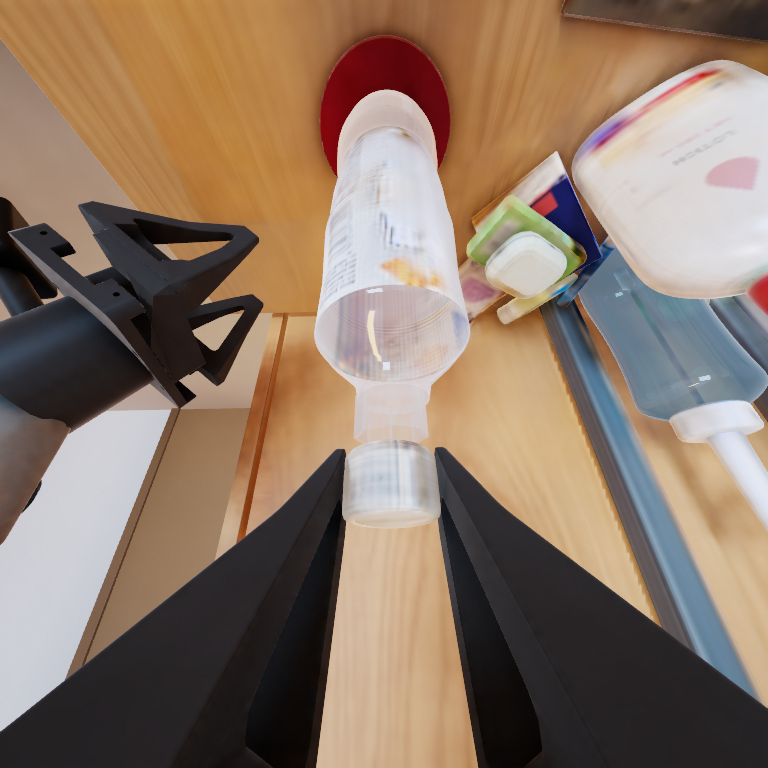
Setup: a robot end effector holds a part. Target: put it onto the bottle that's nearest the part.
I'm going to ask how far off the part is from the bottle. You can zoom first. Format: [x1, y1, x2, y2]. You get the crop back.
[330, 390, 500, 560]
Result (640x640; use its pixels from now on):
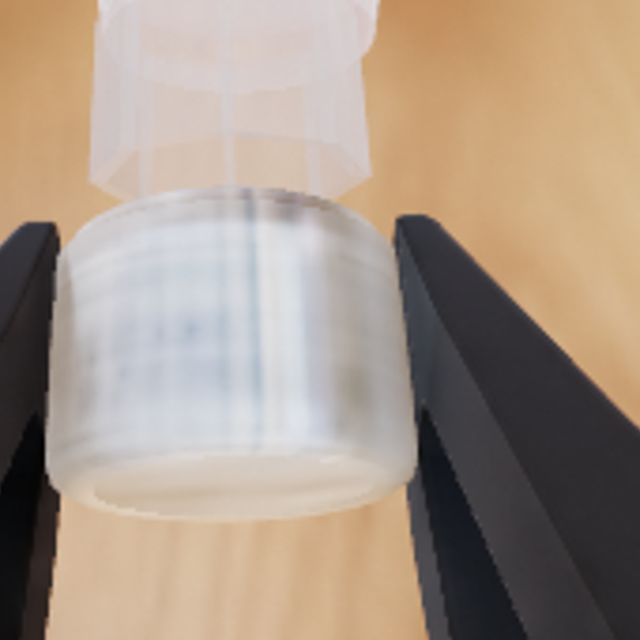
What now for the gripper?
Swing the part's tail end 8° away from the camera, pivoting on its leading end. Shift the part 5 mm towards the camera. Then push it straight on.
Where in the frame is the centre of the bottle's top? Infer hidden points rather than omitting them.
[229, 179]
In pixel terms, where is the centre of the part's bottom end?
[225, 249]
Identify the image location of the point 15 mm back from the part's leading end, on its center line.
[230, 430]
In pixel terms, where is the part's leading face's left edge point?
[71, 253]
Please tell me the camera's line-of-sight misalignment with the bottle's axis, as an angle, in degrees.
72°
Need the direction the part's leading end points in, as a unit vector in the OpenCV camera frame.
[-0.01, -0.80, 0.60]
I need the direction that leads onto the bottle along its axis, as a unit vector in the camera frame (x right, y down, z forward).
[-0.01, -0.87, 0.48]
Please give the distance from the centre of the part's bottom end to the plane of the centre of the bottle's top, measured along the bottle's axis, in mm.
5 mm
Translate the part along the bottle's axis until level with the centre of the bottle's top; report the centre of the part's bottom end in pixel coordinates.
[224, 196]
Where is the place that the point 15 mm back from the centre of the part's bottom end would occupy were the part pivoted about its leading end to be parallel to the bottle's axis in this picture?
[228, 435]
